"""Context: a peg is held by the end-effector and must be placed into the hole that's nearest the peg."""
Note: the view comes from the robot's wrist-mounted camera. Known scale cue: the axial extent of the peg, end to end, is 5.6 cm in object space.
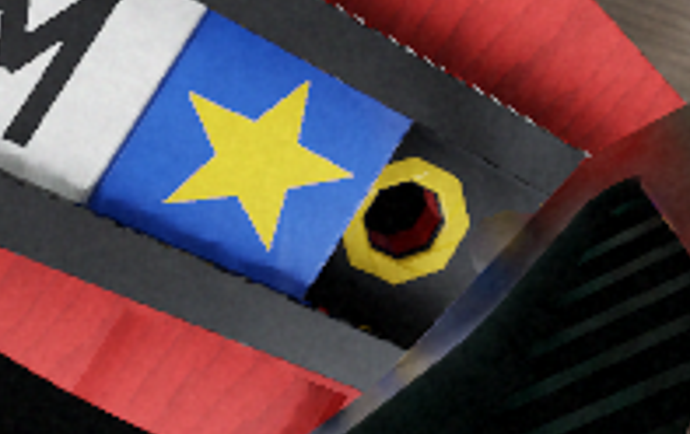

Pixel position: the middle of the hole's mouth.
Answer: (405, 221)

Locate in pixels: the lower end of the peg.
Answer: (493, 244)

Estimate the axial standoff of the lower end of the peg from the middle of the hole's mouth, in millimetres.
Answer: 12.2

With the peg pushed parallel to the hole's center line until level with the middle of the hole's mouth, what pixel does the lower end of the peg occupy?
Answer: (469, 218)

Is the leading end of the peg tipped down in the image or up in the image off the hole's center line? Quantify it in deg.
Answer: Unclear from this view: probably between 2° up and 34° down. I'd look again from closer, or from another side.

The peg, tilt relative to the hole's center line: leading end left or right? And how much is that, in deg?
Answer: Hard to tell from this view: probably between 17° left and 19° right. A closer look or another angle would help.
